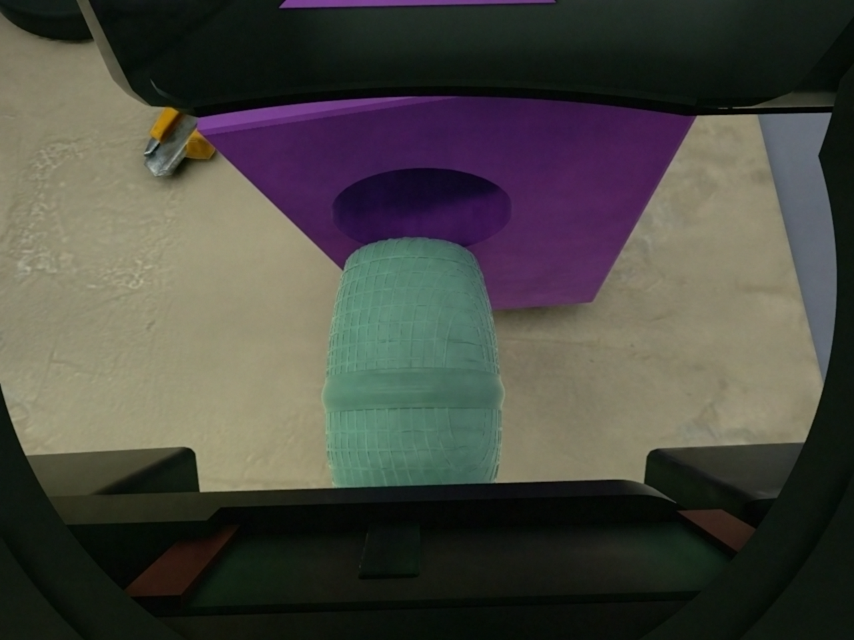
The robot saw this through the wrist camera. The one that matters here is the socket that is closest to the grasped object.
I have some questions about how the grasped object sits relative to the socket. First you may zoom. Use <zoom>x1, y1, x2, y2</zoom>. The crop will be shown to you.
<zoom>150, 100, 610, 560</zoom>
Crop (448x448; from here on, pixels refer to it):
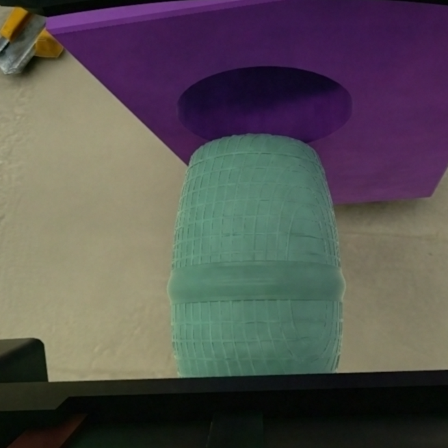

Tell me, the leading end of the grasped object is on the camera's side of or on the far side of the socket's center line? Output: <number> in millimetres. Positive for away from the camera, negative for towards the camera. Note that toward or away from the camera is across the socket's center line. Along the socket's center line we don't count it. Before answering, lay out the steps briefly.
Leading end at (255, 153), socket at (265, 115)
Gap along the axis ≈ 8.6 mm
Pushed straight in, it lands at (254, 125)
Its miss has a component of 9.9 px away from the camera
Scale that way ≈ 1.59 px/mm
Offset = 9.9 / 1.59 = 6.2 mm
So: 6.2

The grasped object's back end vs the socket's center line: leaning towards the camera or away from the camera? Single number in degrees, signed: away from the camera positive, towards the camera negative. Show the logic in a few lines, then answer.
If it were straight, the grasped object would be seen about 68° from end-on
It's seen about 69° from end-on
Its back end leans 69 - 68 = 1° away from the camera, so its leading end points towards the camera
So: 1

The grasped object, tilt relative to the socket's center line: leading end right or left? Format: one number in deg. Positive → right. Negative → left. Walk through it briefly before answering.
Leading end at (255, 153)
50 mm back along its center line: (257, 336)
If it were straight, that would be at (258, 336)
The difference has a component of 1.2 px left
At about 3.91 px/mm, that's 1.2 / 3.91 = 0.3 mm
Its back end leans asin(0.3 / 50) = 0° that way
So: 0

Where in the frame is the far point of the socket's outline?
(264, 148)

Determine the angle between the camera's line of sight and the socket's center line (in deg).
63

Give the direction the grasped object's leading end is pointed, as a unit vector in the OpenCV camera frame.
[-0.02, -0.97, 0.24]

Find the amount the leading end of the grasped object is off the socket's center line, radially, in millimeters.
6.9
